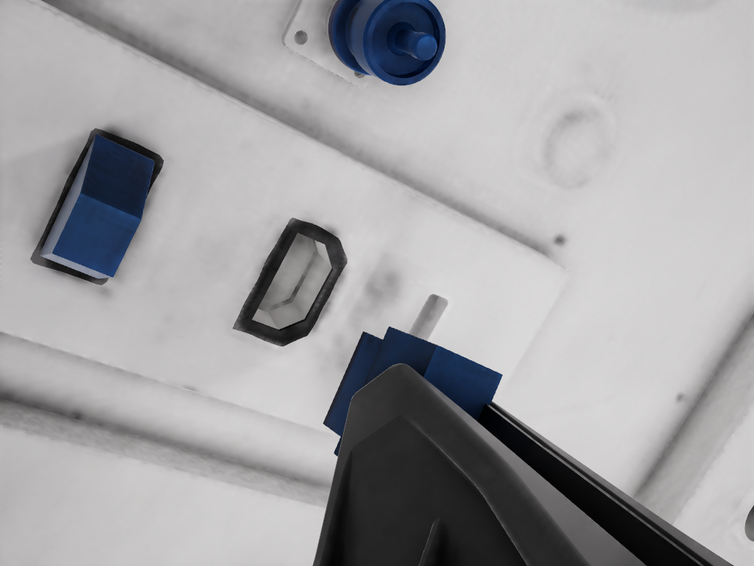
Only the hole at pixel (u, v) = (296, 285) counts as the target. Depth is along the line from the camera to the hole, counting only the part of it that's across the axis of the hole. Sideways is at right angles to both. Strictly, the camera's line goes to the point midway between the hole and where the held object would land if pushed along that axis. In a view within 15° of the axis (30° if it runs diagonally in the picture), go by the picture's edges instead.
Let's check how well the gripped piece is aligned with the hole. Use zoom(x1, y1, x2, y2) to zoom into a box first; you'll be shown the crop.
zoom(130, 180, 440, 490)
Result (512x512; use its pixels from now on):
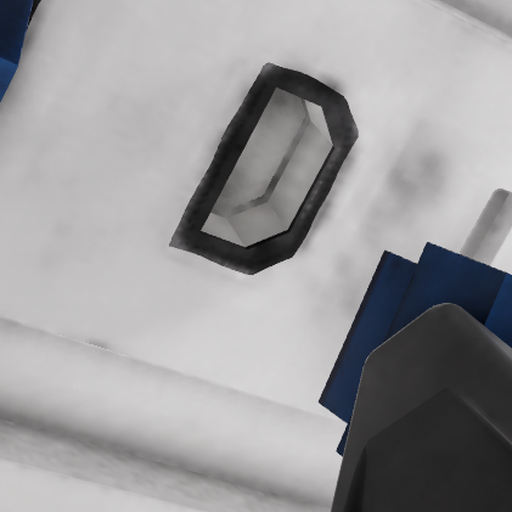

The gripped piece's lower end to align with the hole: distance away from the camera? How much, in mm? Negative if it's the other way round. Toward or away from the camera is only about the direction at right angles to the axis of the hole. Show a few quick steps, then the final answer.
Leading end at (383, 339), hole at (275, 175)
Gap along the axis ≈ 21.1 mm
Pushed straight in, it lands at (317, 250)
Its miss has a component of 85.9 px away from the camera
Scale that way ≈ 7.79 px/mm
Offset = 85.9 / 7.79 = 11.0 mm
Answer: -11.0

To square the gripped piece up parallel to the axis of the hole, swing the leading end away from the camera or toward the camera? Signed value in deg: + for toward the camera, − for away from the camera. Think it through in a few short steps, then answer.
Leading end at (383, 339)
10 mm back along its center line: (427, 363)
If it were straight, that would be at (421, 389)
The difference has a component of 14.4 px toward the camera
At about 8.36 px/mm, that's 14.4 / 8.36 = 1.7 mm
Its tail end leans asin(1.7 / 10) = 10° that way, so its leading end points away from the camera
Answer: 10

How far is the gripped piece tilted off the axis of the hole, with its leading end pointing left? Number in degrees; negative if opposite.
11
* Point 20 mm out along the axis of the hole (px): (334, 252)
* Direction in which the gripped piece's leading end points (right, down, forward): [-0.42, -0.13, 0.90]
